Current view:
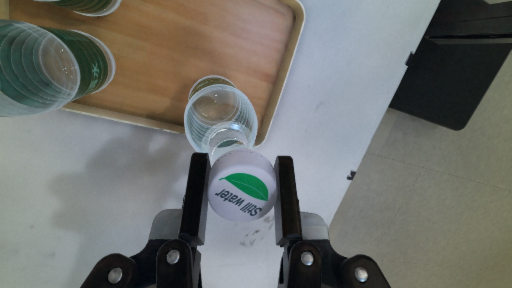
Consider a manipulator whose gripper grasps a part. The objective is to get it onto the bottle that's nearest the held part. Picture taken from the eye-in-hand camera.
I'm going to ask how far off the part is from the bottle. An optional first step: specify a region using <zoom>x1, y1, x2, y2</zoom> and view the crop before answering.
<zoom>180, 110, 290, 220</zoom>
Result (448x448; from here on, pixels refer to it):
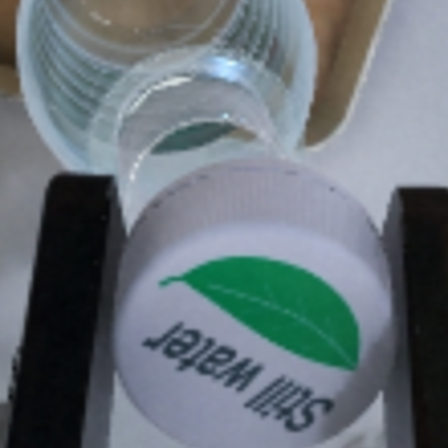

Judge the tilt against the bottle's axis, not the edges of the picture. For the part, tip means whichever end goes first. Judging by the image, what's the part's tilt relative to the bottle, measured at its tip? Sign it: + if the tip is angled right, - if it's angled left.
9°

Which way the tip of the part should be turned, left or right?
It should be turned to the left.

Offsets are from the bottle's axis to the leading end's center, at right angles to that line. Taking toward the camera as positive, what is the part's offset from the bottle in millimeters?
-1.7 mm

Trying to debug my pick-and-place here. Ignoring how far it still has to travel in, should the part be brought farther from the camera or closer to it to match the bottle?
Closer
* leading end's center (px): (254, 275)
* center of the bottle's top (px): (210, 193)
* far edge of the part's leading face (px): (287, 379)
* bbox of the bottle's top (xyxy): [120, 110, 296, 271]
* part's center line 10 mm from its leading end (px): (255, 322)
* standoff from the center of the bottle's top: 2.29 cm
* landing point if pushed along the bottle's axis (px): (228, 198)
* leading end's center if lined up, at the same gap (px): (233, 270)
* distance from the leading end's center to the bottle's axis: 0.29 cm
